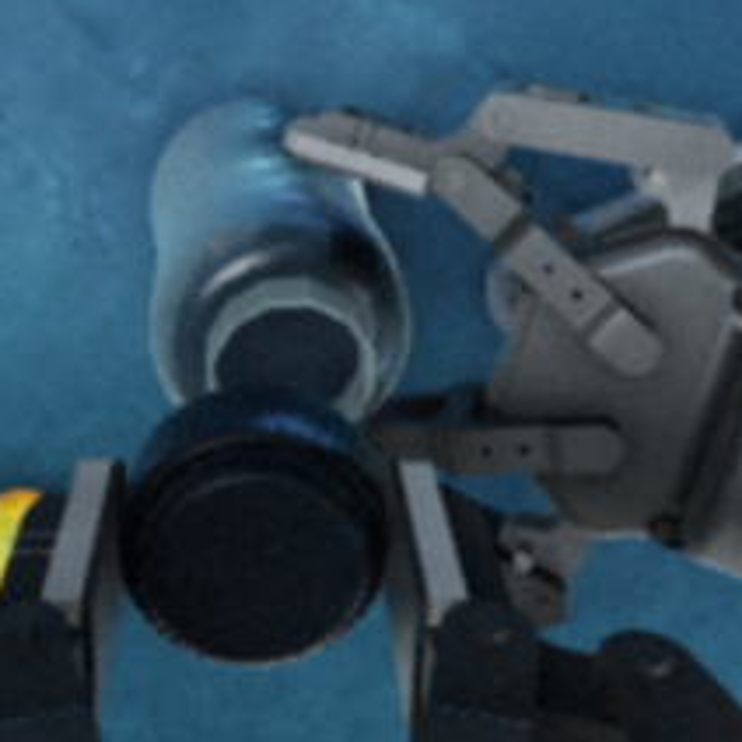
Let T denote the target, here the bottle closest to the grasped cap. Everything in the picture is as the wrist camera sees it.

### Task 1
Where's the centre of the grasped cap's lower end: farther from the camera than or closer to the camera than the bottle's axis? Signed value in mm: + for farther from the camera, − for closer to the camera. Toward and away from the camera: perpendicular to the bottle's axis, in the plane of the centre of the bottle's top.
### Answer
-8.9
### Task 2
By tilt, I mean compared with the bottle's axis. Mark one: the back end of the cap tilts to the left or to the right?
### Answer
left
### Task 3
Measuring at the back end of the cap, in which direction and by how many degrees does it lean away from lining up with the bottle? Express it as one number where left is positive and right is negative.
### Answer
+4°
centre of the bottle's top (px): [290, 378]
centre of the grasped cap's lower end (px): [255, 498]
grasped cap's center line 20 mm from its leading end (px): [253, 573]
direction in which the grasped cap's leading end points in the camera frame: [-0.05, -0.29, 0.96]
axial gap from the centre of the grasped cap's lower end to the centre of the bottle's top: 56.8 mm
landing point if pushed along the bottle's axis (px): [239, 346]
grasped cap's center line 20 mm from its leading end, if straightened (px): [262, 573]
